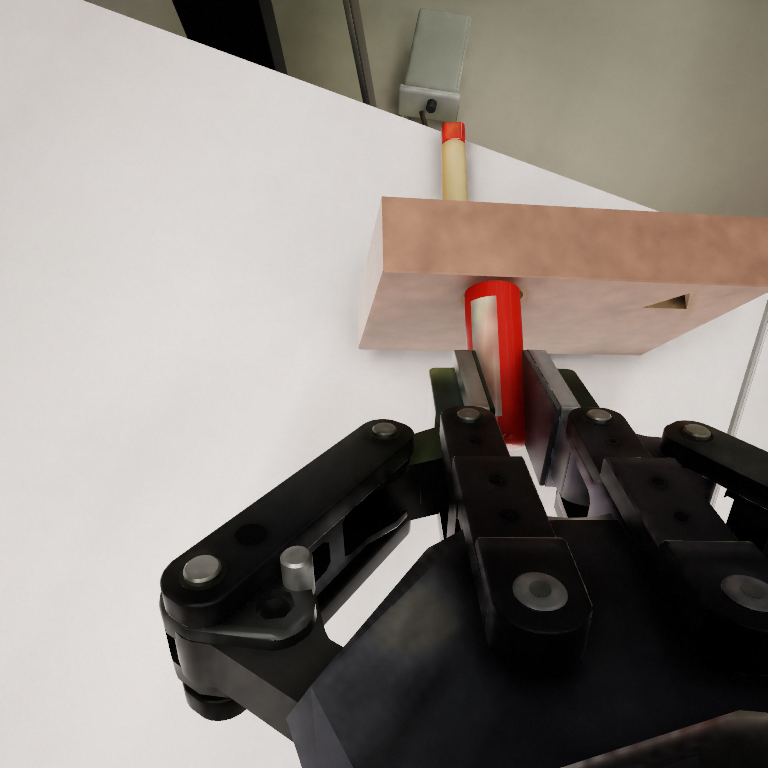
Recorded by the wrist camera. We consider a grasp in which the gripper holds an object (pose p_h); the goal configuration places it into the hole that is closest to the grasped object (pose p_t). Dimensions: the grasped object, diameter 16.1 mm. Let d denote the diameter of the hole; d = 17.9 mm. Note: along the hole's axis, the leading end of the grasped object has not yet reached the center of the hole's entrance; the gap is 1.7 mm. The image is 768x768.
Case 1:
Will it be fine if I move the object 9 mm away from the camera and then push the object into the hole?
Not yet. Swing the object's tail end 4 deg away from the camera, pivoting on its leading end. Then make that move, and push it straight in.

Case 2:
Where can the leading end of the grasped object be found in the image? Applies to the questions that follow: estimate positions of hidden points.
(491, 292)

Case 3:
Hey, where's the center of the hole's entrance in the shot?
(493, 297)

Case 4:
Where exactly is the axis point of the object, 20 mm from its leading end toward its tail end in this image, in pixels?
(495, 355)

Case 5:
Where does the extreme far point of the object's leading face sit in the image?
(492, 303)

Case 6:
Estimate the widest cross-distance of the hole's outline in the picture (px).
59

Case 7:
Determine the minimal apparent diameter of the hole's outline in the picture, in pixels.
21

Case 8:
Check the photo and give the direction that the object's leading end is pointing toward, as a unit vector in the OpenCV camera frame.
[0.01, -0.96, 0.29]

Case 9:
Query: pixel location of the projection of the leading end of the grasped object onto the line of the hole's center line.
(493, 302)

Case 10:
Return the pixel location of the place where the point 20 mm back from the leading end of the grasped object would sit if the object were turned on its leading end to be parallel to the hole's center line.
(495, 357)

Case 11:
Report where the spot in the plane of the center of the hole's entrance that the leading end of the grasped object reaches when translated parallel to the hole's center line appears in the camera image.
(491, 286)
